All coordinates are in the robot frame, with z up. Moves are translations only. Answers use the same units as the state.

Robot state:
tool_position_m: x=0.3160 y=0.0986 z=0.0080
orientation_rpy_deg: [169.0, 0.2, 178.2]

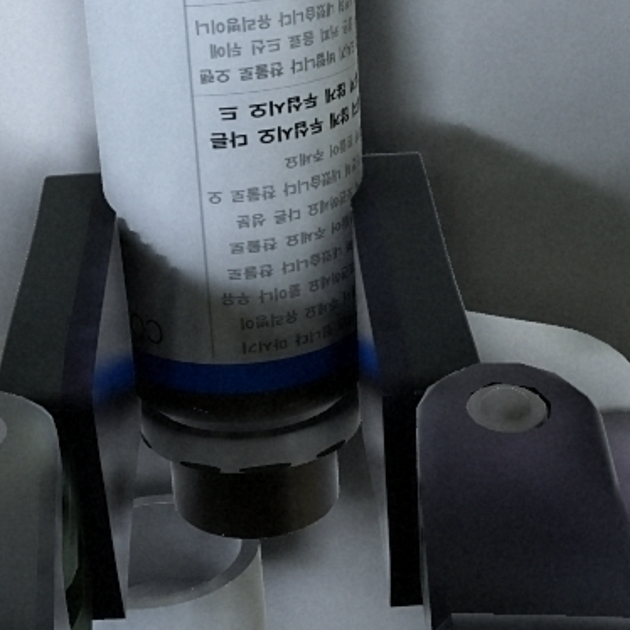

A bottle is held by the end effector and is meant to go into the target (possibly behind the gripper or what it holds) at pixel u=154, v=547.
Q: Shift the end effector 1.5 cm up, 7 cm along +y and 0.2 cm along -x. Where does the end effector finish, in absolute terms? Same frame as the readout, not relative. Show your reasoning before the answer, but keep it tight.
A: Now at x=0.3160 y=0.0986 z=0.0080
Move by x=-0.0020 y=0.0700 z=0.0150
x: 0.3160 - 0.0020 = 0.3140
y: 0.0986 + 0.0700 = 0.1686
z: 0.0080 + 0.0150 = 0.0230
So: x=0.3140 y=0.1686 z=0.0230

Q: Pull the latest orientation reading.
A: [169.0, 0.2, 178.2]
